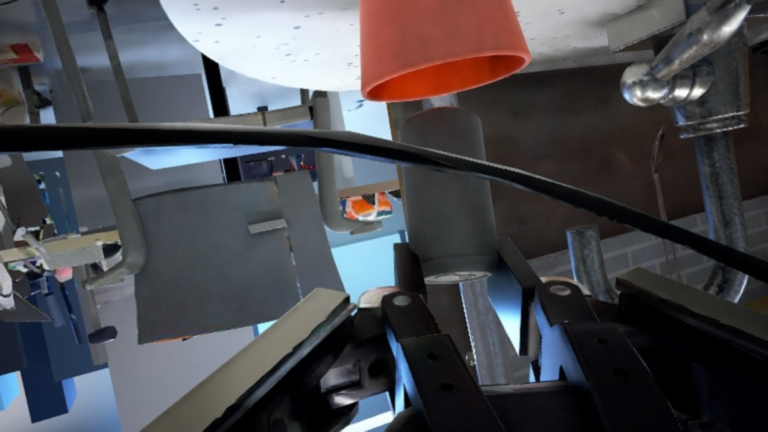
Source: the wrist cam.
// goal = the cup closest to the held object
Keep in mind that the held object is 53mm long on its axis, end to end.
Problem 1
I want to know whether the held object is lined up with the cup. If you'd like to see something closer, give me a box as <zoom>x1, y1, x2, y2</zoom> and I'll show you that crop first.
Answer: <zoom>330, 0, 690, 360</zoom>
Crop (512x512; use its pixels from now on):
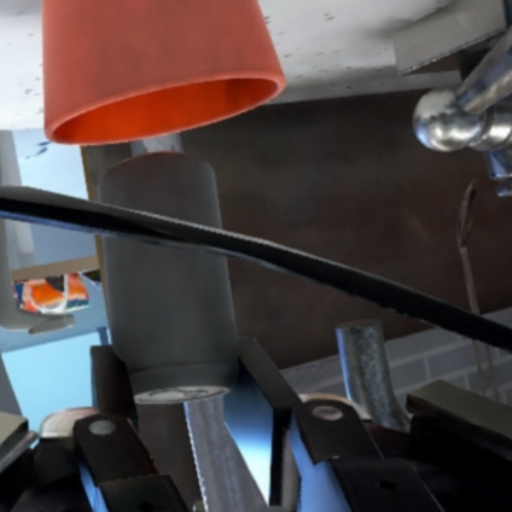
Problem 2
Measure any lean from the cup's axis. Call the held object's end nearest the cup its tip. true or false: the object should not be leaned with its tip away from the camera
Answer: true
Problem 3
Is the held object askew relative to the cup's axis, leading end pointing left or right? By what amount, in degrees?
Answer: 3° right
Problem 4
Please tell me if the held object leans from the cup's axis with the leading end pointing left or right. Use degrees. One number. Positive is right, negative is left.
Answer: 3
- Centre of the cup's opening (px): (163, 115)
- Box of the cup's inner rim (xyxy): [53, 78, 277, 144]
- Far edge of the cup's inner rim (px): (165, 133)
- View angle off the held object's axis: 64°
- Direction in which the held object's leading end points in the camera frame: [-0.07, -0.96, 0.28]
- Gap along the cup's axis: 14 mm
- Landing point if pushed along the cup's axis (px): (144, 118)
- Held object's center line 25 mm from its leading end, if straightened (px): (173, 277)
